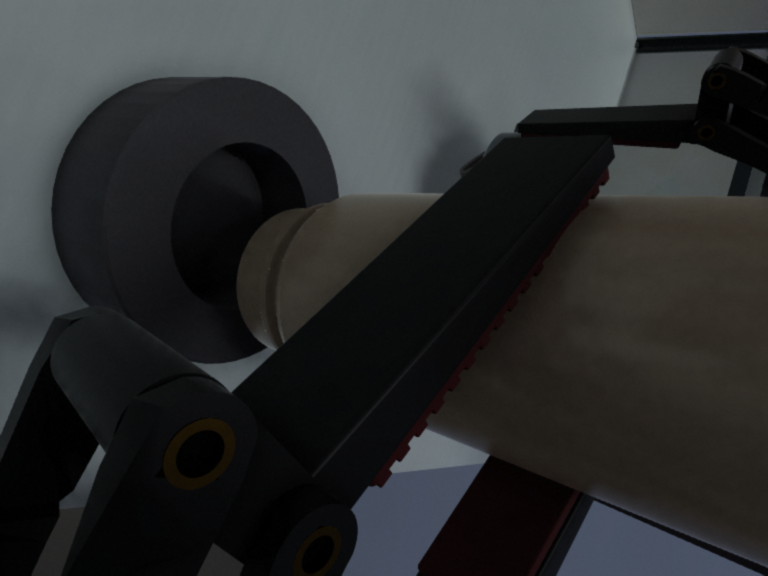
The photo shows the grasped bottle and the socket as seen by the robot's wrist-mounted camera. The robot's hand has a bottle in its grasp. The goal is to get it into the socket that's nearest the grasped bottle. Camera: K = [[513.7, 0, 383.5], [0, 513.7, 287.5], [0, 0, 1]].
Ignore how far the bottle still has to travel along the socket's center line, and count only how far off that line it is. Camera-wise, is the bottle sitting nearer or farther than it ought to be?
farther

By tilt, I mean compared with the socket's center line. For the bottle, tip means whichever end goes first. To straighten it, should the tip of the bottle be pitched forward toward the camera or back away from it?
The tip should be pitched forward toward the camera.

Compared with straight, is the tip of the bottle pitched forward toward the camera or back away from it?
The tip is pitched back away from the camera.

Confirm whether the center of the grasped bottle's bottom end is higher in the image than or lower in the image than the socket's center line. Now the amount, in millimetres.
Lower, 11.7 mm

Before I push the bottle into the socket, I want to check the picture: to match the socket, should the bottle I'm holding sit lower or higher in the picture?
higher

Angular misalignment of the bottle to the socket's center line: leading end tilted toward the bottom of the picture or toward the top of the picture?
Down

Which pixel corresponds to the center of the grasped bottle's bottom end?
(300, 281)

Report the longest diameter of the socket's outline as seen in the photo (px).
169 px

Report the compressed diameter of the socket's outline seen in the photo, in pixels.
134 px

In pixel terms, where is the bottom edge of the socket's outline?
(225, 309)

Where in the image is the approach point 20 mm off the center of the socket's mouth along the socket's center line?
(291, 239)

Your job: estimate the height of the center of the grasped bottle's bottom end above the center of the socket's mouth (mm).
15.7 mm

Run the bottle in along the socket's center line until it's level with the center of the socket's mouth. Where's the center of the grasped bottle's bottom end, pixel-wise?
(267, 271)

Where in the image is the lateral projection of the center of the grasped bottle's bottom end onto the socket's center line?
(281, 237)

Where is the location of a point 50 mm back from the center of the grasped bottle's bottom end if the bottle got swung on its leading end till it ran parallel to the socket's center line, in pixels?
(430, 321)
